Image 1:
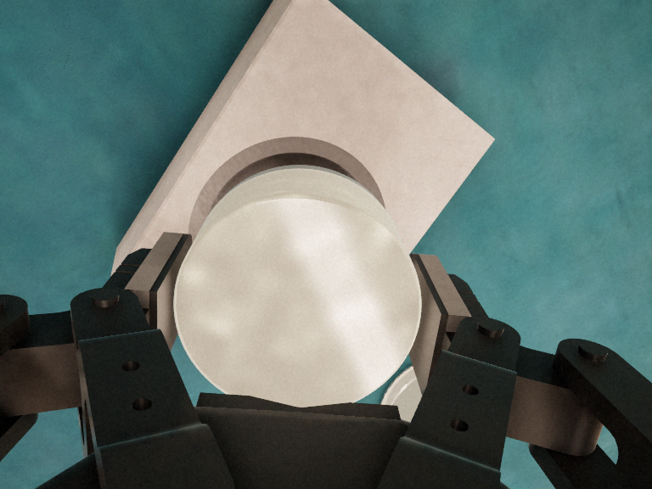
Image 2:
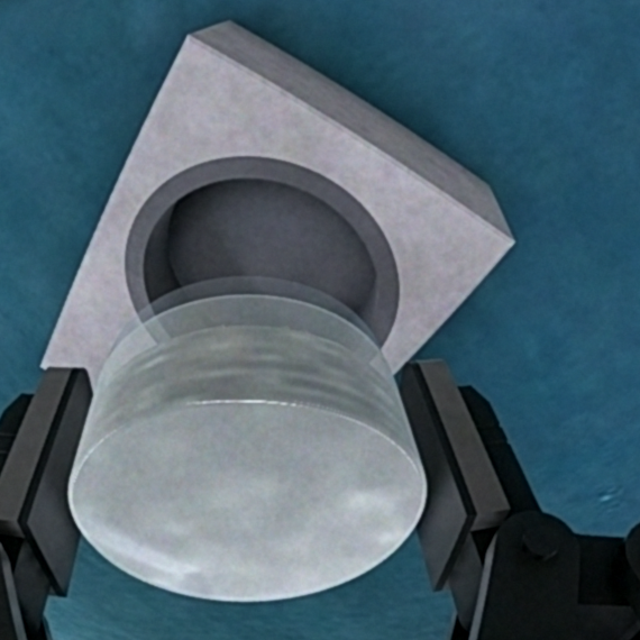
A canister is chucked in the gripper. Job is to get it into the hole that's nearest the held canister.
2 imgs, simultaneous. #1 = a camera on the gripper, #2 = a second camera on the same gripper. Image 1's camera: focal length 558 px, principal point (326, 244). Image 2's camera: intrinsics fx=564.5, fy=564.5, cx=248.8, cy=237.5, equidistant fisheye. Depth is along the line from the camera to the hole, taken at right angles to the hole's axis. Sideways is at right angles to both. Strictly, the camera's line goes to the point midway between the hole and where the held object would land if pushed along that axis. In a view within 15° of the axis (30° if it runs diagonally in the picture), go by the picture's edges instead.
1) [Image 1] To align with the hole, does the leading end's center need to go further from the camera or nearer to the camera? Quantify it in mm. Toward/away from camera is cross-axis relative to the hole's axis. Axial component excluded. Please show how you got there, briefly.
Image 1: leading end at (300, 262), hole at (291, 237)
Image 2: leading end at (246, 397), hole at (256, 291)
Let g be the gap along the axis, d the offset away from image 1's camera, and s the offset to the right in image 1
s ≈ -1.5 mm
In image 1 it looks 7.4 mm out along the axis: 0.41 g + 0.91 d + 0.01 s = 7.4
In image 2 it looks 20.2 mm out along the axis: 0.56 g - 0.54 d + 0.63 s = 20.2
Solving: g = 31.8 mm, d = -6.2 mm
Answer: 6.2 mm further
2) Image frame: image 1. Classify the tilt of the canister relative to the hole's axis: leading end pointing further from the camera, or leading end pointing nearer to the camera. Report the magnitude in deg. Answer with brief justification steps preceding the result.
Leading end at (300, 262)
30 mm back along its center line: (298, 313)
If it were straight, that would be at (327, 314)
The difference has a component of 13.1 px nearer to the camera
At about 3.68 px/mm, that's 13.1 / 3.68 = 3.6 mm
Its back end leans asin(3.6 / 30) = 7° that way, so its leading end points further from the camera
Answer: 7° further
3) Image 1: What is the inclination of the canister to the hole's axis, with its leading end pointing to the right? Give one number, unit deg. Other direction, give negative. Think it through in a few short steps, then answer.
Leading end at (300, 262)
30 mm back along its center line: (298, 313)
If it were straight, that would be at (327, 314)
The difference has a component of 24.8 px to the left
At about 4.33 px/mm, that's 24.8 / 4.33 = 5.7 mm
Its back end leans asin(5.7 / 30) = 11° that way, so its leading end points to the right
Answer: +11
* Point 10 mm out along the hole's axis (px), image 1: (297, 248)
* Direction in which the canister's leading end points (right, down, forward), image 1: [-0.03, -0.36, 0.93]
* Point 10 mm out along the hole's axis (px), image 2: (247, 315)
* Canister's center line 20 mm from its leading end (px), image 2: (247, 475)
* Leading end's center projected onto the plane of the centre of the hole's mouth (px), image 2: (274, 309)
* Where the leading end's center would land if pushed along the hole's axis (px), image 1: (279, 224)
